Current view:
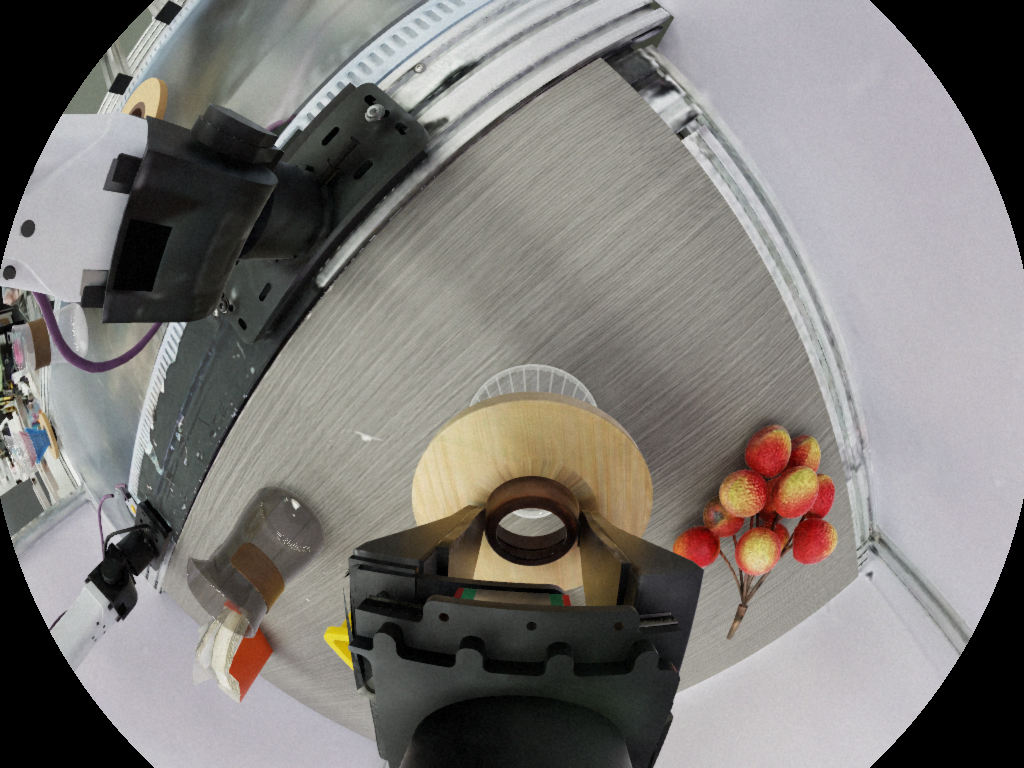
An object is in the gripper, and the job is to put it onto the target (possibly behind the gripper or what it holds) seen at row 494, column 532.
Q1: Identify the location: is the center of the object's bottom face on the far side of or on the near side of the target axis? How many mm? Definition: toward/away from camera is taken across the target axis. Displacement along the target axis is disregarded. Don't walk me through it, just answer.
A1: Far side, 4 mm

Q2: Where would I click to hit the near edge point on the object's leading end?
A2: [532, 390]

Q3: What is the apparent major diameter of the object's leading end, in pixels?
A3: 229 px

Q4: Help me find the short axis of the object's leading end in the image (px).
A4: 188 px

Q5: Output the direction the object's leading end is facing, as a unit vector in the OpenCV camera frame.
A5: [0.06, -0.29, 0.96]

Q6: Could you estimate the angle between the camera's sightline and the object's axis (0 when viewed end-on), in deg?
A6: 35°

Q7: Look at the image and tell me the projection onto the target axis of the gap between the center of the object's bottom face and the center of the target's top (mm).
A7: 2 mm

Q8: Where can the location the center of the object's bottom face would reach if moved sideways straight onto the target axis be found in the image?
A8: [532, 495]

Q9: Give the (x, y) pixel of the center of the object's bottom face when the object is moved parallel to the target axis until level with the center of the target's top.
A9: [532, 500]
